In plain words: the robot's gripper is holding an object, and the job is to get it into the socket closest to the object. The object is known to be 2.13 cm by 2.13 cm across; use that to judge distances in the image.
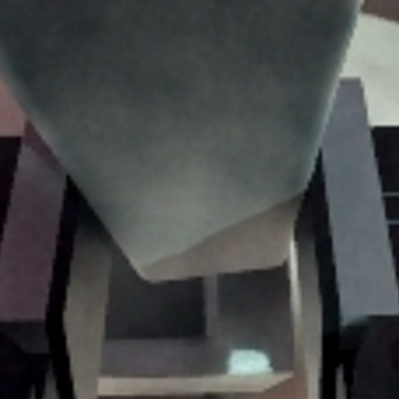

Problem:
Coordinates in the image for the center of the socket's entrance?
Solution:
(141, 263)

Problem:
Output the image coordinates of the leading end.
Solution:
(205, 200)

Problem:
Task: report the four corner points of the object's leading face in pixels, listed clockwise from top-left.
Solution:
(122, 136), (270, 117), (290, 265), (139, 284)

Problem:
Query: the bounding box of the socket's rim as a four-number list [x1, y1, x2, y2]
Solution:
[63, 187, 219, 341]

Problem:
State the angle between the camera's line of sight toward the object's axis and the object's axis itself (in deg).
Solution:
10

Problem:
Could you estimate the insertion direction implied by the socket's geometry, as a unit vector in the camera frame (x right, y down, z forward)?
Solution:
[-0.02, 0.18, 0.98]

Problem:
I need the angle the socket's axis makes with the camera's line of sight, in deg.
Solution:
9

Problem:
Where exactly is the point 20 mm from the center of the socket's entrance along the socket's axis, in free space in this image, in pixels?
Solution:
(142, 240)

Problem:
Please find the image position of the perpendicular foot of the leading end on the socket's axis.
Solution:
(141, 253)

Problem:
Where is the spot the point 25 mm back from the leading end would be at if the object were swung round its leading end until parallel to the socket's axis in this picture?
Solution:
(217, 159)

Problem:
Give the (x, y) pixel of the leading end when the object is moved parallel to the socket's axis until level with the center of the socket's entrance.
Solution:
(201, 212)

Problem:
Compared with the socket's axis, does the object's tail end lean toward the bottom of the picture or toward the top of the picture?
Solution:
down

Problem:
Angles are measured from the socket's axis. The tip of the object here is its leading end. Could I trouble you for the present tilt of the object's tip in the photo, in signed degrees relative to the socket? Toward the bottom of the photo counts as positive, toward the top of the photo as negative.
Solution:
-2°

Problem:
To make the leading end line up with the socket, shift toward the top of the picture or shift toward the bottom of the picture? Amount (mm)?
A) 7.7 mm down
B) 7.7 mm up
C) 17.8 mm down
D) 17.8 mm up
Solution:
A

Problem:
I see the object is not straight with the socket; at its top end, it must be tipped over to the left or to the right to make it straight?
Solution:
It must be tipped to the right.

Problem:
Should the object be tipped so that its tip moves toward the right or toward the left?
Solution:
Its tip should move toward the left.

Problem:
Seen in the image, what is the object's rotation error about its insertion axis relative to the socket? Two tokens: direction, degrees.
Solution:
anticlockwise 5

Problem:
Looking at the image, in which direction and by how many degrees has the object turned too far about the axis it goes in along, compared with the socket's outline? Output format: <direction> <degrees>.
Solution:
counterclockwise 5
